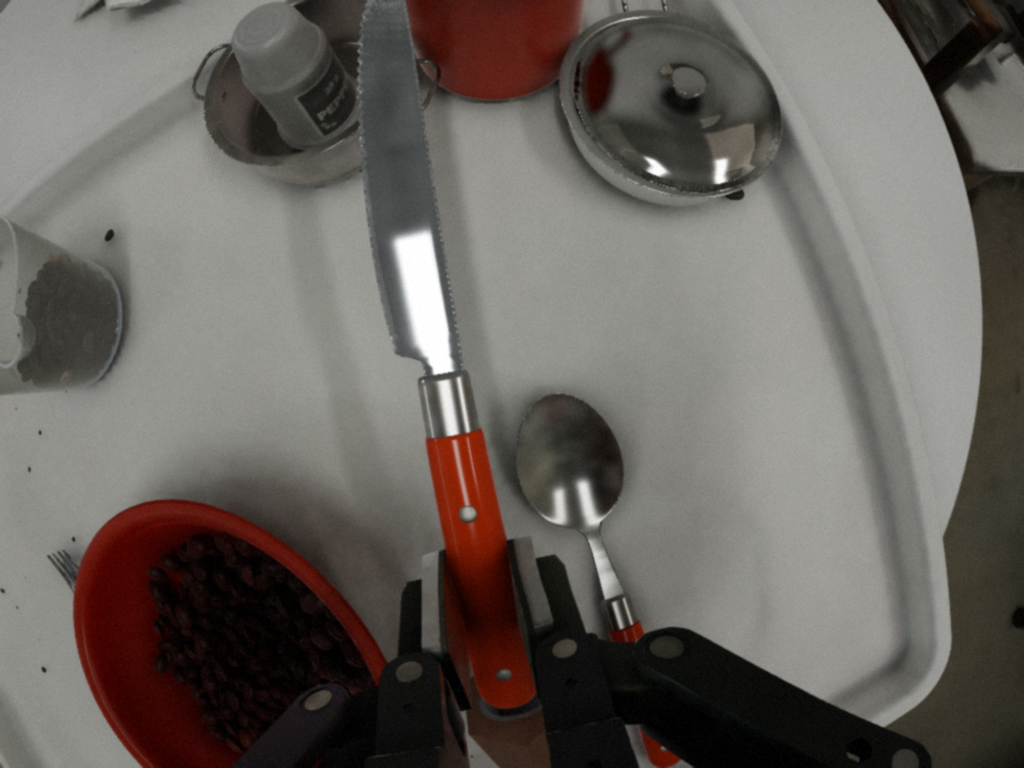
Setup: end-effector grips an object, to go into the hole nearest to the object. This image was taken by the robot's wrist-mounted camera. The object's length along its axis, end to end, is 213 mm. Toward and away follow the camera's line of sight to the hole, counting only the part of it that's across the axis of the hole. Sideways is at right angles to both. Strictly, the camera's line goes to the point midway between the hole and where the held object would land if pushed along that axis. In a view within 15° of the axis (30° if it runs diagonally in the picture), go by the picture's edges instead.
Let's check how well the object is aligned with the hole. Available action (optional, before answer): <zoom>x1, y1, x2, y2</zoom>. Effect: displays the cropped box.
<zoom>280, 428, 620, 768</zoom>
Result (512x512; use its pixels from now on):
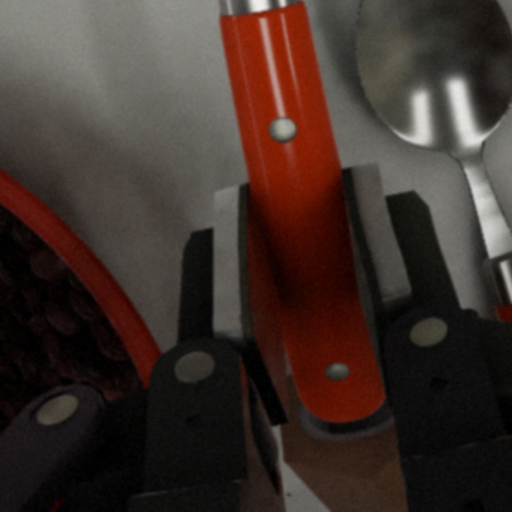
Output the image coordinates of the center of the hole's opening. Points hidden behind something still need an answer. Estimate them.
[356, 400]
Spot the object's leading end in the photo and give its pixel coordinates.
[350, 413]
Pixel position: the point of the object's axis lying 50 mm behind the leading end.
[302, 206]
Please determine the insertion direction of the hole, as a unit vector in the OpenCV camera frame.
[0.30, 0.86, 0.41]
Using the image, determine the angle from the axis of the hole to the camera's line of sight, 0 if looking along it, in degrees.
35 deg
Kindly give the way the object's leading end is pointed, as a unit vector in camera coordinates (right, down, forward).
[0.17, 0.98, 0.14]
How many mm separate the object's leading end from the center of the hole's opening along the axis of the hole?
11.6 mm
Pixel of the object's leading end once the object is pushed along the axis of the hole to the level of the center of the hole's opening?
[366, 437]
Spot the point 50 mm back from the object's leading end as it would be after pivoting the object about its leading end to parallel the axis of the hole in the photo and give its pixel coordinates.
[255, 266]
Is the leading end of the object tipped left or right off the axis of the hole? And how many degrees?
left, 14 deg
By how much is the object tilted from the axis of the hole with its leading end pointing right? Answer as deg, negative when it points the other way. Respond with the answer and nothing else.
-14
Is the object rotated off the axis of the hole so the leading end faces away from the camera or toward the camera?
toward
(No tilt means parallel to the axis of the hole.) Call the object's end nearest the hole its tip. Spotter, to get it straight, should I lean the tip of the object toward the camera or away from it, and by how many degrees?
Away from the camera, 12°
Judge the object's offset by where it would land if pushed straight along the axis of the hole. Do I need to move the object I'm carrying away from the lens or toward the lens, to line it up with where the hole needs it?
I need to move it away from the lens.
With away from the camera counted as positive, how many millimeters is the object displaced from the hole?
-10.2 mm
